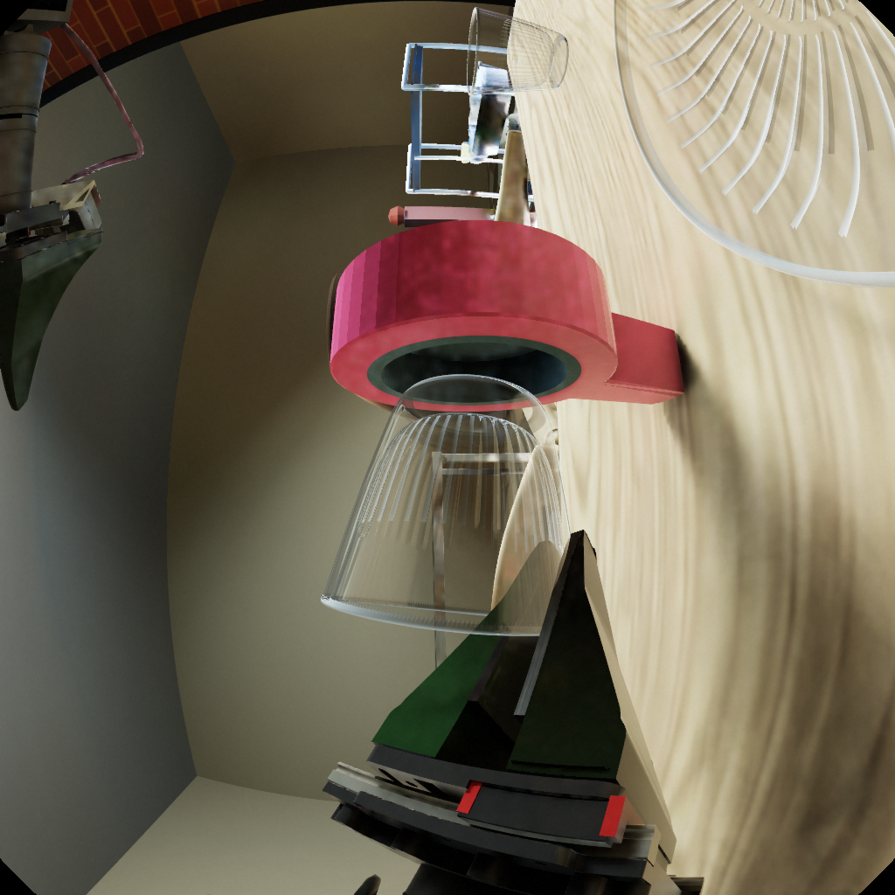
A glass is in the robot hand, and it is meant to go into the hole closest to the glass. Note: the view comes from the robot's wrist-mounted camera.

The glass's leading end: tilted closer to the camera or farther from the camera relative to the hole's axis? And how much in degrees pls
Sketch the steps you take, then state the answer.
If it were straight, the glass would be seen about 76° from end-on
It's seen about 65° from end-on
Its tail end leans 76 - 65 = 11° closer to the camera, so its leading end points farther from the camera
=> 11° farther

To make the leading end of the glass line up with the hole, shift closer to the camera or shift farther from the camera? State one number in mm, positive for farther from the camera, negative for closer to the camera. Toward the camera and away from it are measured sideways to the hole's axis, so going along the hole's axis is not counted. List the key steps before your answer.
Leading end at (472, 408), hole at (474, 378)
Gap along the axis ≈ 7.7 mm
Pushed straight in, it lands at (472, 389)
Its miss has a component of 10.5 px farther from the camera
Scale that way ≈ 0.8 px/mm
Offset = 10.5 / 0.8 = 13.1 mm
=> -13.1

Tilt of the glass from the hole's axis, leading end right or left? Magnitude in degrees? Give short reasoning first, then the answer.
Leading end at (472, 408)
50 mm back along its center line: (459, 539)
If it were straight, that would be at (474, 540)
The difference has a component of 14.3 px left
At about 2.77 px/mm, that's 14.3 / 2.77 = 5.2 mm
Its tail end leans asin(5.2 / 50) = 6° that way, so its leading end points right
=> 6° right

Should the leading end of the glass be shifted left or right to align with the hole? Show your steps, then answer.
Leading end at (472, 408), hole at (474, 378)
Gap along the axis ≈ 7.7 mm
Pushed straight in, it lands at (472, 389)
Its miss has a component of 2.3 px left
Scale that way ≈ 2.68 px/mm
Offset = 2.3 / 2.68 = 0.9 mm
=> right

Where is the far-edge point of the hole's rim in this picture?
(474, 402)

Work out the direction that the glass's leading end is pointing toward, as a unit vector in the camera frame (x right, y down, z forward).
[0.11, -0.94, 0.33]

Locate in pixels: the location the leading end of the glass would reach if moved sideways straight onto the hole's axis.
(474, 399)
